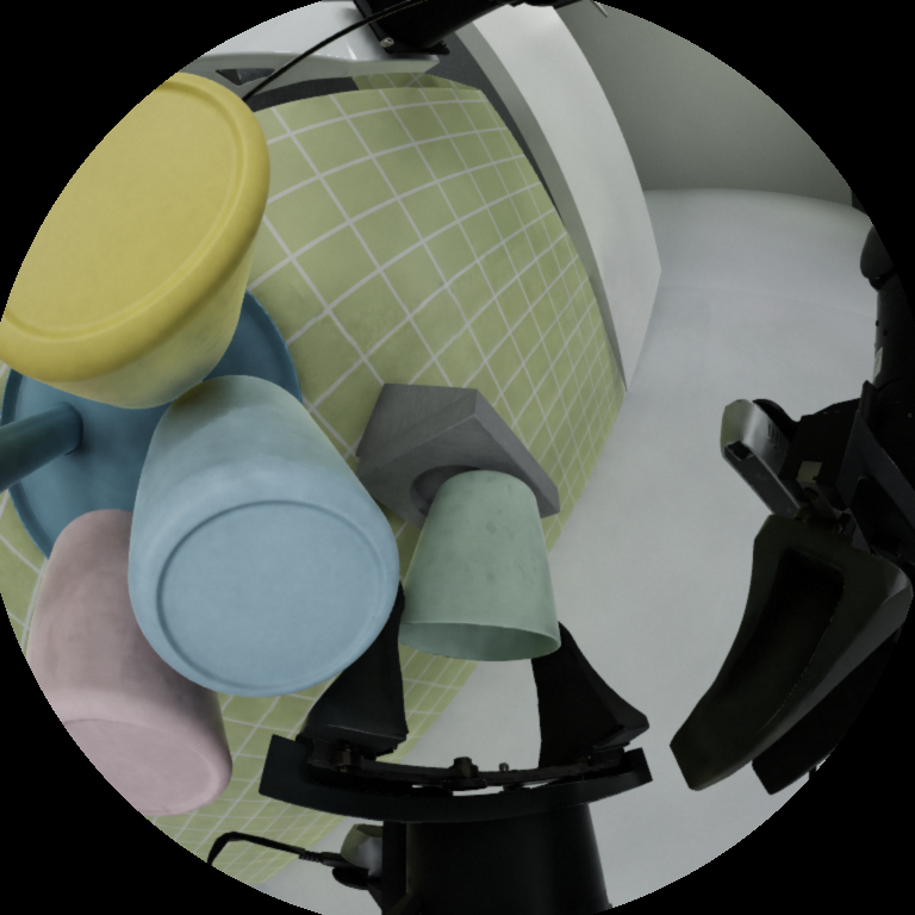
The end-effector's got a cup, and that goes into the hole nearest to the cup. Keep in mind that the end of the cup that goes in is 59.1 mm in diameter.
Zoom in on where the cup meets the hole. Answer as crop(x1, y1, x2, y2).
crop(320, 410, 600, 690)
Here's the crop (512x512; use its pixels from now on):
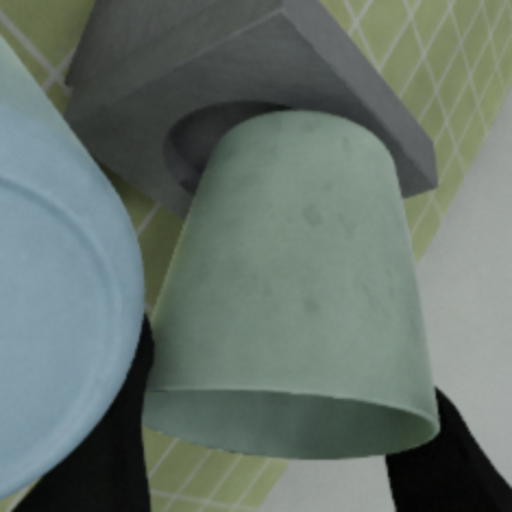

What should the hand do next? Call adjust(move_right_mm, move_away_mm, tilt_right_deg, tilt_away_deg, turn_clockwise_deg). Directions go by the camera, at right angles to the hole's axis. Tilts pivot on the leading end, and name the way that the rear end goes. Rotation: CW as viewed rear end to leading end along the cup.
adjust(-14.4, 6.7, 0, 1, 0)

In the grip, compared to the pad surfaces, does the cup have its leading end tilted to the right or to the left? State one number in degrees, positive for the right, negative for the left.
-0.4

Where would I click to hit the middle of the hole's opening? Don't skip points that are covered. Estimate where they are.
[256, 165]

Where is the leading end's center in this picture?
[301, 165]

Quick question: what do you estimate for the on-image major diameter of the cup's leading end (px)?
174

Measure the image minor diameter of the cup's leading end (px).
106

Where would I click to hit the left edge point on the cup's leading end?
[215, 157]

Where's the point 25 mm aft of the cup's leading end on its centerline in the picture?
[297, 234]

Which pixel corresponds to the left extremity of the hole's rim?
[162, 156]

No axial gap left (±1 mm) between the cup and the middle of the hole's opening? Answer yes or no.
No

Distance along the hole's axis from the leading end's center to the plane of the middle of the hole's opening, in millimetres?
3.6 mm

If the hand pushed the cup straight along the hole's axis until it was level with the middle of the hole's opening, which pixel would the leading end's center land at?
[302, 156]
